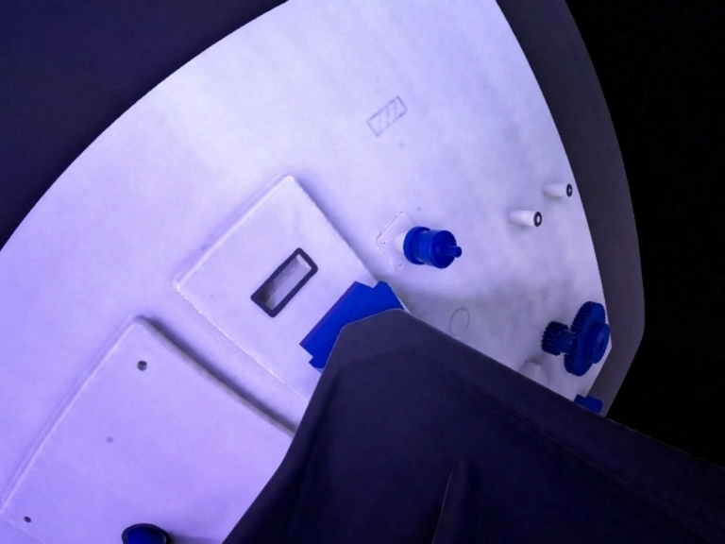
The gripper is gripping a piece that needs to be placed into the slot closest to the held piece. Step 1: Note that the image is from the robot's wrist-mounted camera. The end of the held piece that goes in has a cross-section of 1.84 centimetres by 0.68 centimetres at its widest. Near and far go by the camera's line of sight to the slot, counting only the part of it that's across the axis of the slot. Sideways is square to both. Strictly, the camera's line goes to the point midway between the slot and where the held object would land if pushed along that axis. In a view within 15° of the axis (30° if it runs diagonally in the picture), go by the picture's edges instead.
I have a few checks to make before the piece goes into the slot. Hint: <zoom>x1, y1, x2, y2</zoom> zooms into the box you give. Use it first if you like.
<zoom>180, 210, 410, 440</zoom>
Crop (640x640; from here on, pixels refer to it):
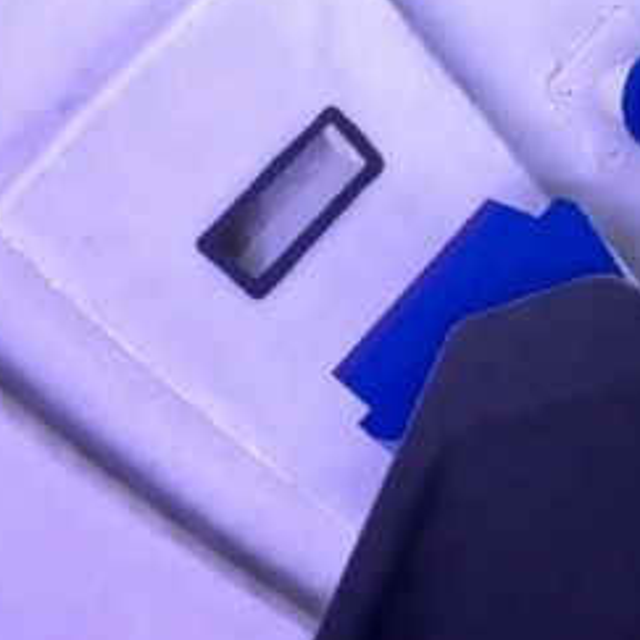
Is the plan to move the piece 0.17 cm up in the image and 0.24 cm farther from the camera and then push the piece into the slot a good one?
Yes. It's already straight, so go ahead.
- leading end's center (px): (436, 310)
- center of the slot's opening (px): (294, 202)
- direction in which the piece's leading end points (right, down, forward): [-0.53, -0.18, 0.83]
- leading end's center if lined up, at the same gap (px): (468, 304)
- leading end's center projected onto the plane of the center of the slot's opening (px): (270, 205)
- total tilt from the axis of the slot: 1°
